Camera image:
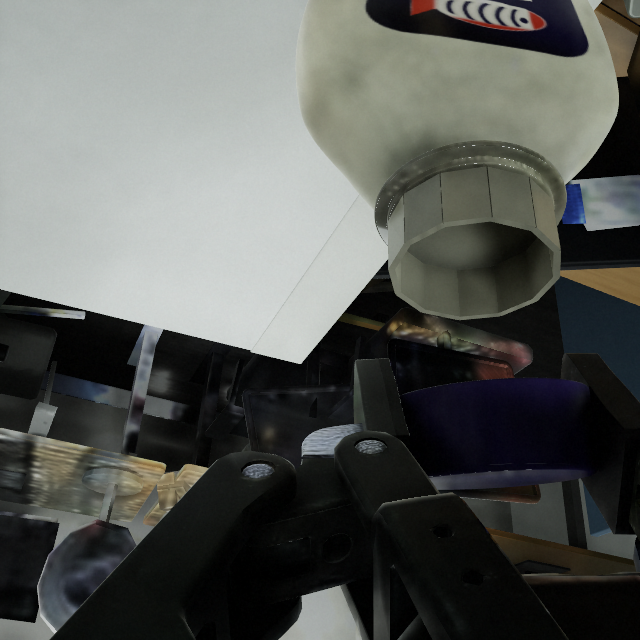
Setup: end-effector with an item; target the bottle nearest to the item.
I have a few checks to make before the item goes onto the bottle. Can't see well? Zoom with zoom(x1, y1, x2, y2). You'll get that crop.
zoom(270, 160, 640, 530)
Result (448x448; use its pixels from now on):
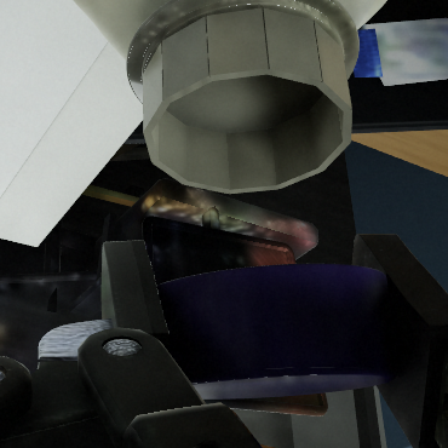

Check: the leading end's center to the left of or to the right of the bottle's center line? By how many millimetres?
0.0 mm

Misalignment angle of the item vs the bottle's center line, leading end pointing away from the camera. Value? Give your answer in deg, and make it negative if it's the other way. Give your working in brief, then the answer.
If it were straight, the item would be seen about 63° from end-on
It's seen about 79° from end-on
Its tail end leans 79 - 63 = 16° further from the camera, so its leading end points nearer to the camera
Answer: -16

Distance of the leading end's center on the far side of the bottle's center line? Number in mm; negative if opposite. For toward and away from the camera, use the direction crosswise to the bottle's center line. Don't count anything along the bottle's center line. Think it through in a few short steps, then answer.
Leading end at (260, 287), bottle at (247, 137)
Gap along the axis ≈ 21.4 mm
Pushed straight on, it lands at (251, 183)
Its miss has a component of 46.0 px further from the camera
Scale that way ≈ 3.23 px/mm
Offset = 46.0 / 3.23 = 14.2 mm
Answer: 14.2
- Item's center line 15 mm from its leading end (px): (268, 376)
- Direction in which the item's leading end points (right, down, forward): [-0.03, -0.96, 0.29]
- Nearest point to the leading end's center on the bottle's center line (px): (256, 246)
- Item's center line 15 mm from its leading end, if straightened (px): (267, 370)
